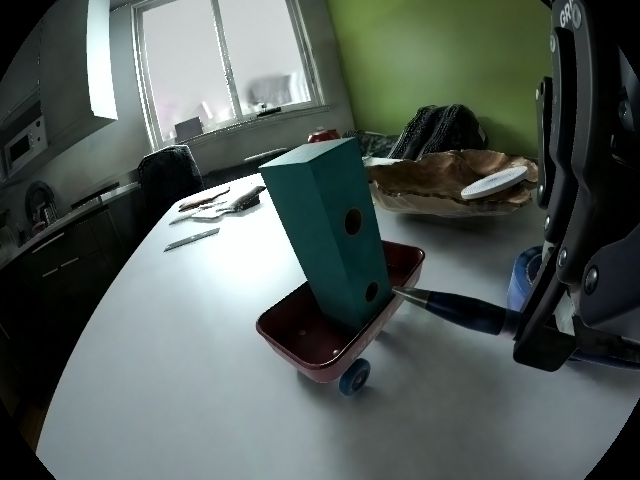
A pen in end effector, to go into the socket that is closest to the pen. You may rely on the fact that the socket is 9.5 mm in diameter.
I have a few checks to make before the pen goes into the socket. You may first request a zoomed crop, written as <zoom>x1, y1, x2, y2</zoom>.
<zoom>340, 220, 460, 340</zoom>
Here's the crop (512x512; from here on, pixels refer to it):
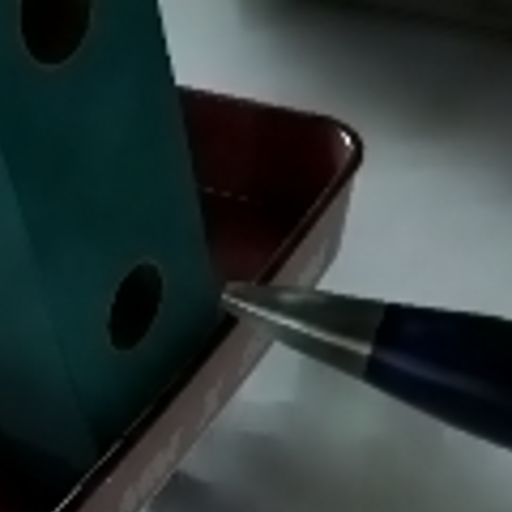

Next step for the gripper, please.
Swing the pen's back end 11° toward the camera, pivoting on its leading end. Move the pen 0.0039 m down in the image and 0.0037 m away from the camera. Then slide it straight in.

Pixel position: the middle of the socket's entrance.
(135, 306)

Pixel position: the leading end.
(225, 294)

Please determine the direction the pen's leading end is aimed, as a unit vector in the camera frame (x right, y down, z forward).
[-0.80, -0.22, 0.55]

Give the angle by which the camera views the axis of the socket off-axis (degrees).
61°

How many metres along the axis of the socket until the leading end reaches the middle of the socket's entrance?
0.0107 m

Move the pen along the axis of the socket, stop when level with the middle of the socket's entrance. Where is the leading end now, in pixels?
(131, 264)

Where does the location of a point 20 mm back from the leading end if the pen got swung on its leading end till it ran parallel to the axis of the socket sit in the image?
(423, 357)
